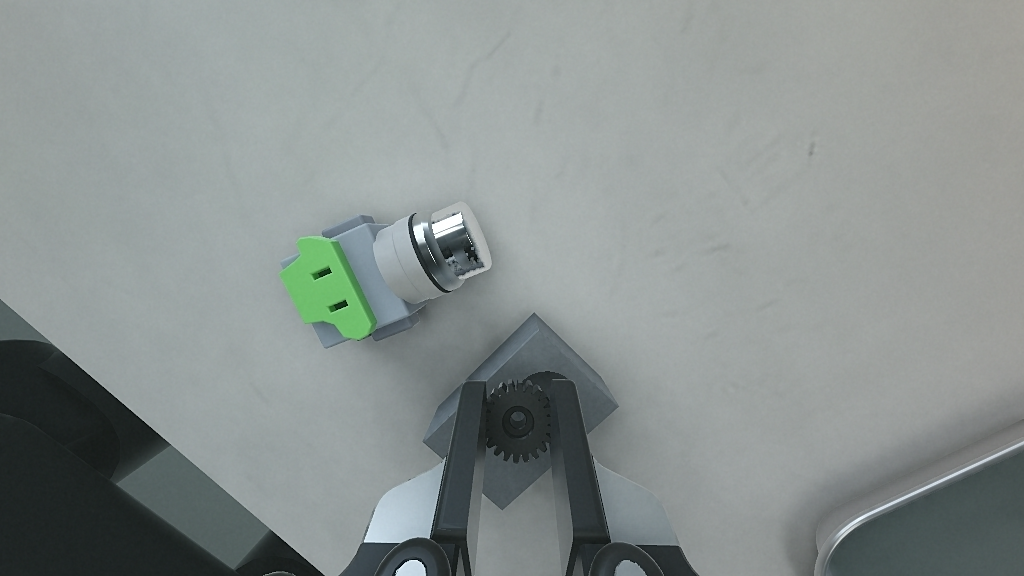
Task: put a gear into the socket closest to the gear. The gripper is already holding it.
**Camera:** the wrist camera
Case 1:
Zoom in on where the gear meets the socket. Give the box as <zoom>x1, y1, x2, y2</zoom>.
<zoom>430, 270, 660, 500</zoom>
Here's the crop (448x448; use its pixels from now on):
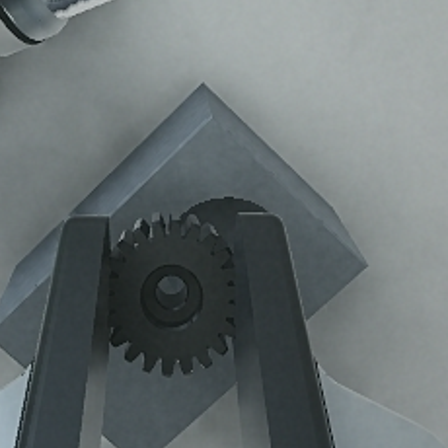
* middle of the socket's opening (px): [226, 257]
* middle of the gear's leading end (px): [171, 278]
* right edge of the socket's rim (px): [289, 251]
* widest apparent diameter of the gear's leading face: 139 px
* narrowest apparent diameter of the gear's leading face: 132 px
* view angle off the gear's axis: 12°
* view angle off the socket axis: 30°
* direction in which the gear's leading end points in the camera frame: [0.01, 0.17, 0.99]

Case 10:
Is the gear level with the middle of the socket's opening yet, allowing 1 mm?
no
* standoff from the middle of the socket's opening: 12 mm
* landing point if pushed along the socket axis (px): [170, 243]
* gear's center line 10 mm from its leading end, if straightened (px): [171, 316]

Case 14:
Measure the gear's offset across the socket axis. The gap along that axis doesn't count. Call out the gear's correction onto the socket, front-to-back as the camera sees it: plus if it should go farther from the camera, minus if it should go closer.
+4 mm

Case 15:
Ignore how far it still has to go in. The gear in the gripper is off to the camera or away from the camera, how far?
To the camera, 4 mm.

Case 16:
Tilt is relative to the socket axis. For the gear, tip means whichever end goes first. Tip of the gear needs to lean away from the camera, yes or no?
No
